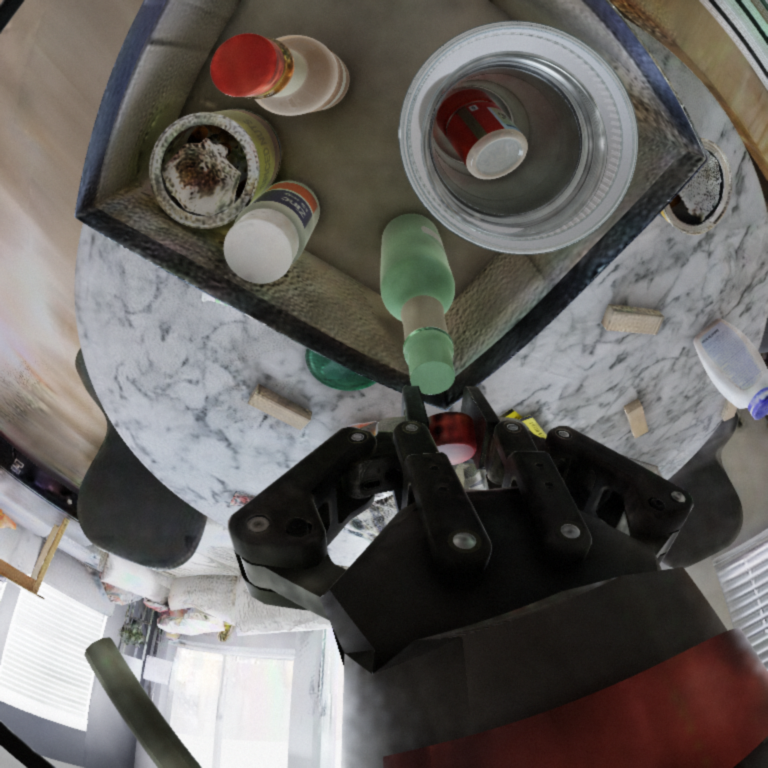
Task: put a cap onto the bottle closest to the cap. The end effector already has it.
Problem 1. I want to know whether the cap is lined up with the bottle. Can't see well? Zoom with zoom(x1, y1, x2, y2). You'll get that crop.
zoom(360, 320, 510, 470)
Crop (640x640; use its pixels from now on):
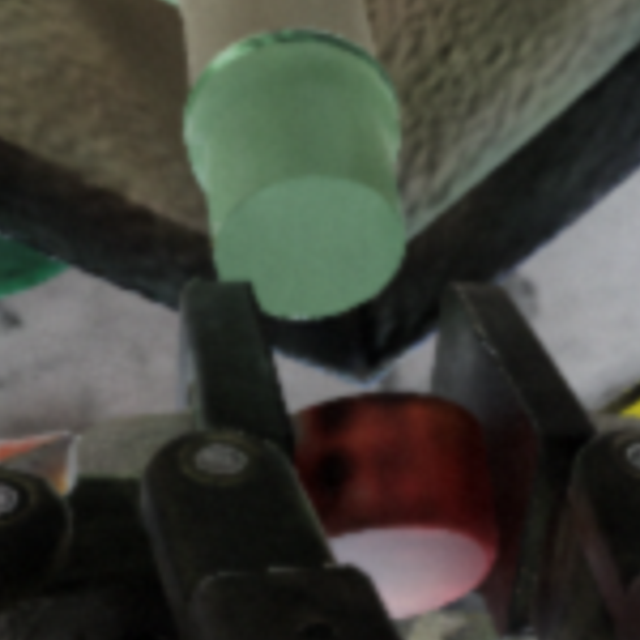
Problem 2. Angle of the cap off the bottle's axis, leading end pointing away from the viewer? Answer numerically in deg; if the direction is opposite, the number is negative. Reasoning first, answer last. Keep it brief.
If it were straight, the cap would be seen about 50° from end-on
It's seen about 61° from end-on
Its back end leans 61 - 50 = 11° away from the viewer, so its leading end points toward the viewer
Final answer: -11
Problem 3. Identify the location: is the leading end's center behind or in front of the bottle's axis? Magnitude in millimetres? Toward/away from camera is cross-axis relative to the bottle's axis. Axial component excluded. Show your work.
Leading end at (363, 454), bottle at (310, 250)
Gap along the axis ≈ 30.4 mm
Pushed straight on, it lands at (332, 246)
Its miss has a component of 0.3 px toward the viewer
Scale that way ≈ 6.62 px/mm
Offset = 0.3 / 6.62 = 0.0 mm
Final answer: 0.0 mm
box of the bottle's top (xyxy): [213, 174, 406, 318]
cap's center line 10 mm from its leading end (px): (375, 545)
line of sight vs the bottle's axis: 43 deg
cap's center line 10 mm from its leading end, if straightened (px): (374, 534)
